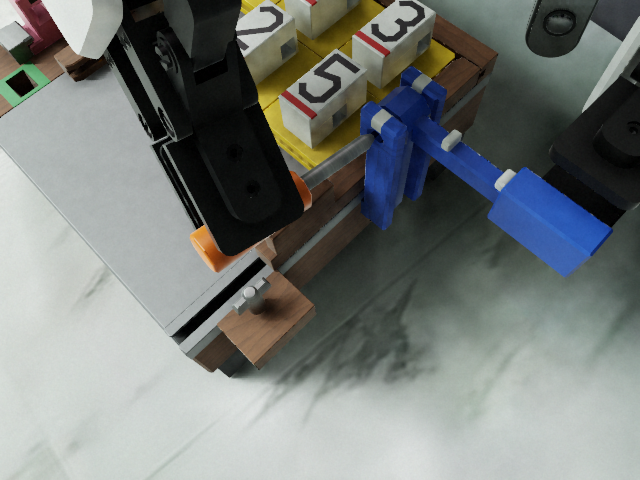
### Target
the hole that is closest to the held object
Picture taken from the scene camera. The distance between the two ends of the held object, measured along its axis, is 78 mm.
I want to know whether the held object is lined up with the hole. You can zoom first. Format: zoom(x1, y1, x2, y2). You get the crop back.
zoom(310, 90, 410, 190)
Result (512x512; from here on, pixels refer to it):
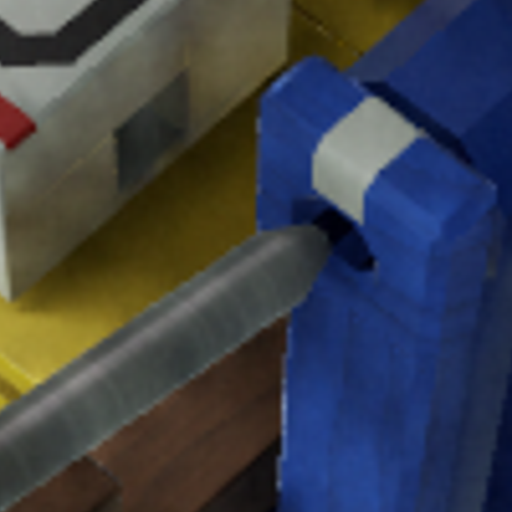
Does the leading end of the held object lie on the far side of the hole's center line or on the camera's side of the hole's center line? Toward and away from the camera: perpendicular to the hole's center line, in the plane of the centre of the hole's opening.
Camera's side
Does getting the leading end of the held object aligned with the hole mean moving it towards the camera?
No
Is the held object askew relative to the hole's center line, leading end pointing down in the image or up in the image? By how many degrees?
Down, 6°
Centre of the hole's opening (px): (334, 244)
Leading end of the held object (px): (319, 239)
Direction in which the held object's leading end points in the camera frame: [0.77, -0.57, 0.29]
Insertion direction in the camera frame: [0.71, -0.66, 0.25]
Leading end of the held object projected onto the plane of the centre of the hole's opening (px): (339, 221)
